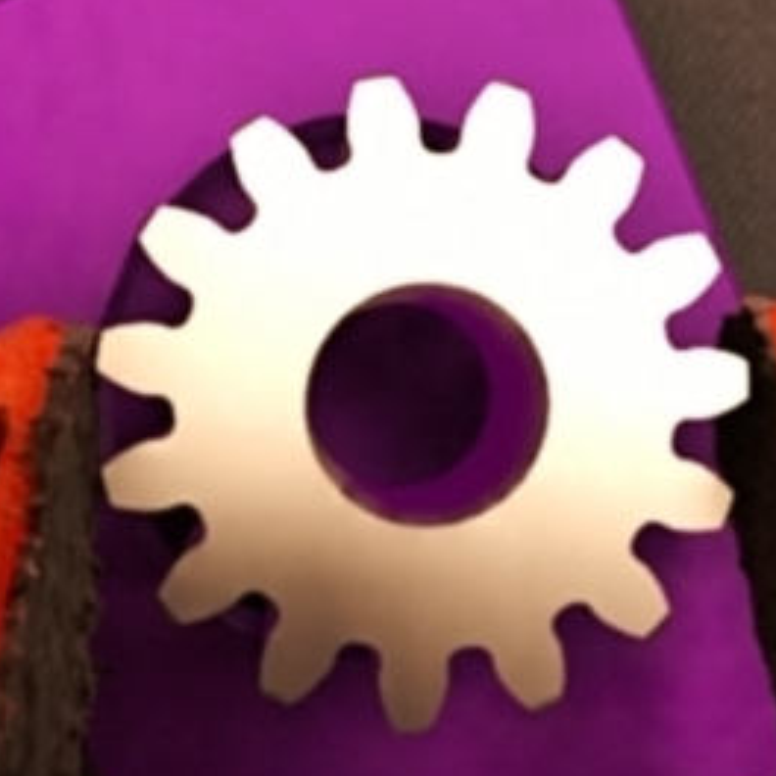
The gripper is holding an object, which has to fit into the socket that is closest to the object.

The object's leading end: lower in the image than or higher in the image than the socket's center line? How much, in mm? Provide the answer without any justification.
Lower, 0.5 mm
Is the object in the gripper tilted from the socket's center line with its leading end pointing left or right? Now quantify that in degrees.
0 deg
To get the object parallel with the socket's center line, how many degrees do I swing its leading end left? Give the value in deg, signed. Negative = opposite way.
0
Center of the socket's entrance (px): (369, 387)
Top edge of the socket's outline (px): (369, 112)
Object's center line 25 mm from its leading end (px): (427, 404)
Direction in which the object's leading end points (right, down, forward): [-0.05, 0.20, 0.98]
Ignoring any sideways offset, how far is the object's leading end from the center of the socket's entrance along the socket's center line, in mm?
Unclear from nearly end-on: probably 0 to 8 mm. A look from the side would settle it.
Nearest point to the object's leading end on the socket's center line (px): (370, 388)
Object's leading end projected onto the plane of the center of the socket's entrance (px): (395, 393)
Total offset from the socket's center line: 2.2 mm
